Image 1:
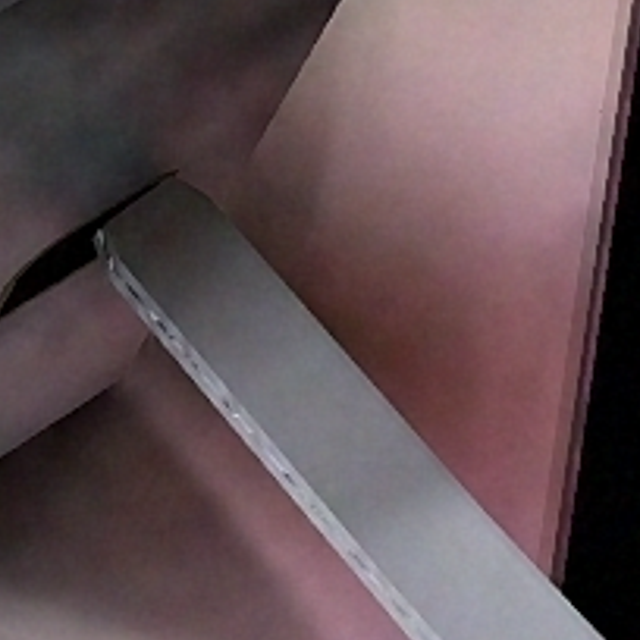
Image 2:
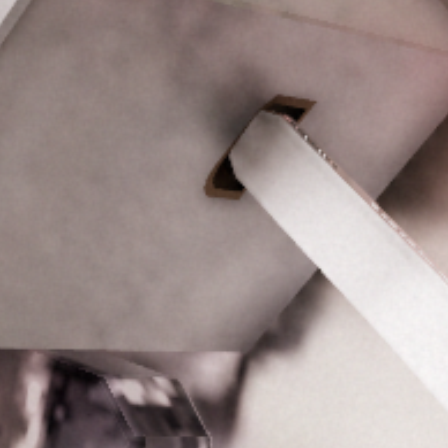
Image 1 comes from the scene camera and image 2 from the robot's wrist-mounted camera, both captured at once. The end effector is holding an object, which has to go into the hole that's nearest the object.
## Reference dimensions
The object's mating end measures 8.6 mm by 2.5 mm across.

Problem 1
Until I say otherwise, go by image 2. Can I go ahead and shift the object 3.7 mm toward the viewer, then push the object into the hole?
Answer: No. That move goes the wrong way. Swing the object's back end 8 deg to the left and 5 deg toward the viewer, pivoting on its leading end. Shift the object 3.7 mm away from the viewer. Then slide it straight in.
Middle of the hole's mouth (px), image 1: (81, 247)
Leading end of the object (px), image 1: (132, 204)
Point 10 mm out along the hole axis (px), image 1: (204, 373)
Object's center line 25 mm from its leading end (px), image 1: (435, 542)
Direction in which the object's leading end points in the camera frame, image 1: [-0.67, -0.74, 0.10]
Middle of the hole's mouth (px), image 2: (254, 148)
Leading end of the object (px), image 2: (248, 133)
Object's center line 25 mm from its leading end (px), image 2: (413, 305)
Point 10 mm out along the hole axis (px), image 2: (304, 218)
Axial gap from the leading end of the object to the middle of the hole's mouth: 0.5 mm
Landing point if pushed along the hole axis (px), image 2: (245, 129)
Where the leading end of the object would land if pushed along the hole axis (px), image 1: (125, 198)
